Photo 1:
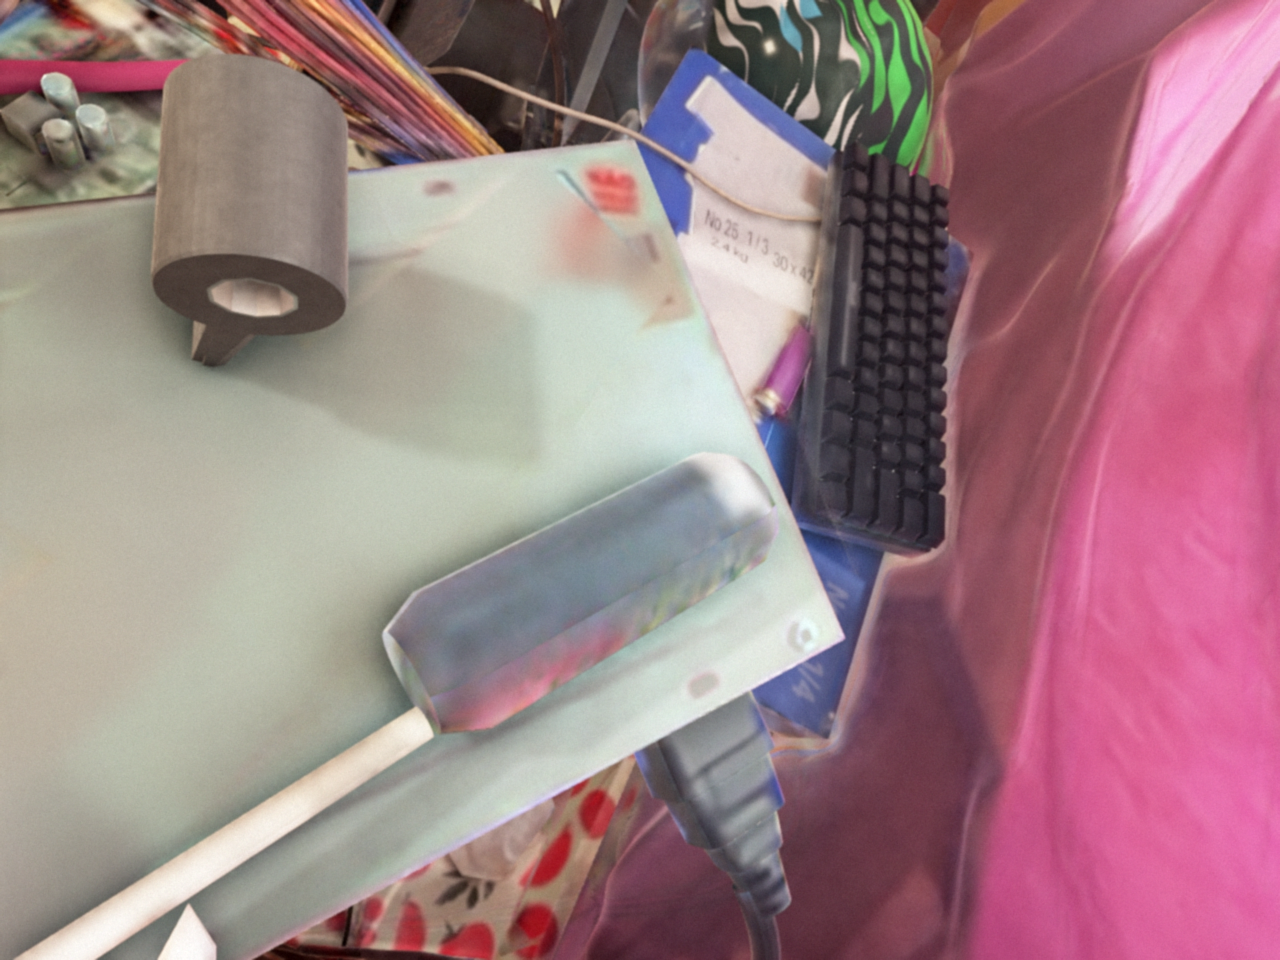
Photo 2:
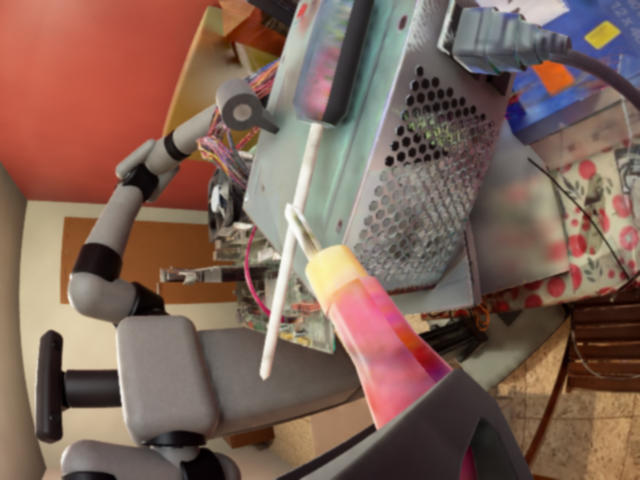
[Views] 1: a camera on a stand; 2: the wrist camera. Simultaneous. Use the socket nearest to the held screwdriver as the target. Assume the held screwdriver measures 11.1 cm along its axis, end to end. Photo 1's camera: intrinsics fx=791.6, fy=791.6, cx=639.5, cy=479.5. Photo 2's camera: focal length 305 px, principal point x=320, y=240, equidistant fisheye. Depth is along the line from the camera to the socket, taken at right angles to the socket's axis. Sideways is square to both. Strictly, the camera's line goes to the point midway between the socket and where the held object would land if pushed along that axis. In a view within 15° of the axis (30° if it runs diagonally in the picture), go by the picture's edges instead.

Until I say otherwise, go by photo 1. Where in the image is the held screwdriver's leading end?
x=188, y=903
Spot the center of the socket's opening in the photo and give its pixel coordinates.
x=253, y=298
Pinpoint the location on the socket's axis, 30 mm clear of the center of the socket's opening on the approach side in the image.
x=246, y=532
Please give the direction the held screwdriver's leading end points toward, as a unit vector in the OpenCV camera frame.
[-0.08, -0.98, 0.20]
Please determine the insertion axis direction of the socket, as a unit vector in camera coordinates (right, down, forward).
[-0.09, -0.97, 0.24]
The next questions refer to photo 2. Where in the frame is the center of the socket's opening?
x=242, y=112
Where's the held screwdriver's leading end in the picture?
x=287, y=203
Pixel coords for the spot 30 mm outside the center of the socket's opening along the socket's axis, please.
x=254, y=138
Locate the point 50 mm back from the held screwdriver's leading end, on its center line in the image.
x=352, y=320
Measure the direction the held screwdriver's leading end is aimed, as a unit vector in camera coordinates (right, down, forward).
[-0.42, -0.70, 0.58]
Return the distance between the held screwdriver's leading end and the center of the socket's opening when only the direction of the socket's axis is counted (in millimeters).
69.7 mm
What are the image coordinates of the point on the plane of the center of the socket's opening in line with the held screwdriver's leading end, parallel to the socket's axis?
x=247, y=121
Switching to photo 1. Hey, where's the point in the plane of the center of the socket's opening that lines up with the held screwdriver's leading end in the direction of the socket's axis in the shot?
x=215, y=310
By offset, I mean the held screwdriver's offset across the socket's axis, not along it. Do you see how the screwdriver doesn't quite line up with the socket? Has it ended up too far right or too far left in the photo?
It's ended up too far left.
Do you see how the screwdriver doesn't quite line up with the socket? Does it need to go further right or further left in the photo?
It needs to go further right.
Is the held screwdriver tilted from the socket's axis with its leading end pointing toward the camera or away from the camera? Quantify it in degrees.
toward, 2°
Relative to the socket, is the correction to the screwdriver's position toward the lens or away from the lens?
Toward the lens
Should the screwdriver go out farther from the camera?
No
